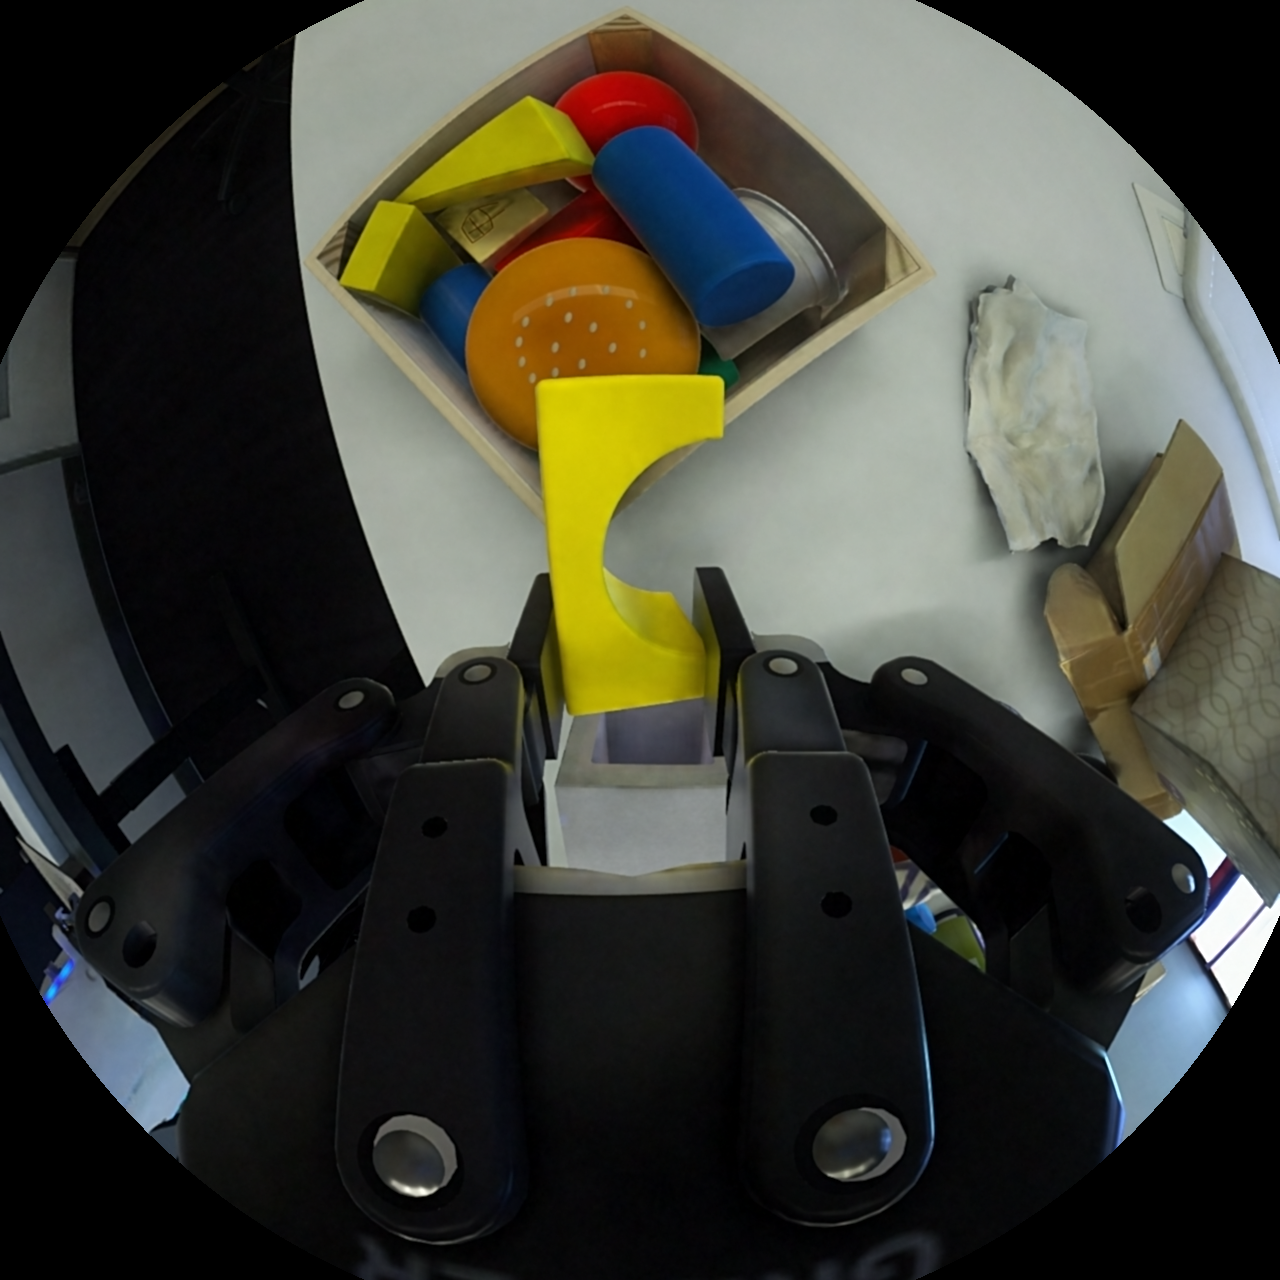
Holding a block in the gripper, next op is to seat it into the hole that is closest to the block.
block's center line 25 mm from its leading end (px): (621, 559)
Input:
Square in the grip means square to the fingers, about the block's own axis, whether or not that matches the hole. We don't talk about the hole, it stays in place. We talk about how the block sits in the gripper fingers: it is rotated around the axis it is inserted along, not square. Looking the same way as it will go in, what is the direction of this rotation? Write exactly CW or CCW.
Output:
CCW
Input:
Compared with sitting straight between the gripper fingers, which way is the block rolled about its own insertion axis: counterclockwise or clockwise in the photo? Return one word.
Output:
counterclockwise
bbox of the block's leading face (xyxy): [556, 627, 709, 719]
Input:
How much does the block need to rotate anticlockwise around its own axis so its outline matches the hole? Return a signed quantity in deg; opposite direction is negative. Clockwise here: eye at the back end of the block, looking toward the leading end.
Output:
-15
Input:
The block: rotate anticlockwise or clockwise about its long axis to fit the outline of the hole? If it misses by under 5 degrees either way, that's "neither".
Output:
clockwise
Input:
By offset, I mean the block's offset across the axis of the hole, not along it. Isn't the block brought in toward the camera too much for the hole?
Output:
Yes
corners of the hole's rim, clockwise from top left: (604, 697), (705, 697), (715, 764), (590, 763)
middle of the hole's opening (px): (653, 727)
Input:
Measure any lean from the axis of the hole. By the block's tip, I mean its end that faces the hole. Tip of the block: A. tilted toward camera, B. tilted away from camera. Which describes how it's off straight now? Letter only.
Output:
B
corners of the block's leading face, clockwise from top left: (556, 641), (669, 627), (709, 698), (567, 719)
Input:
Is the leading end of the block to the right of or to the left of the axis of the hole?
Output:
left
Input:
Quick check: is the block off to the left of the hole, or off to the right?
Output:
It's off to the left.
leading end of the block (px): (625, 667)
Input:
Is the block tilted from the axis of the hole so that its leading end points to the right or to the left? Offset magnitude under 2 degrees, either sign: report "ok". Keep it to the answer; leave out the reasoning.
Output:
ok
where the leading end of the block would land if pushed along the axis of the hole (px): (629, 766)
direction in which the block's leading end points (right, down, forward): [0.02, 0.86, 0.51]
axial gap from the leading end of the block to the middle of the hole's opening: 27.5 mm
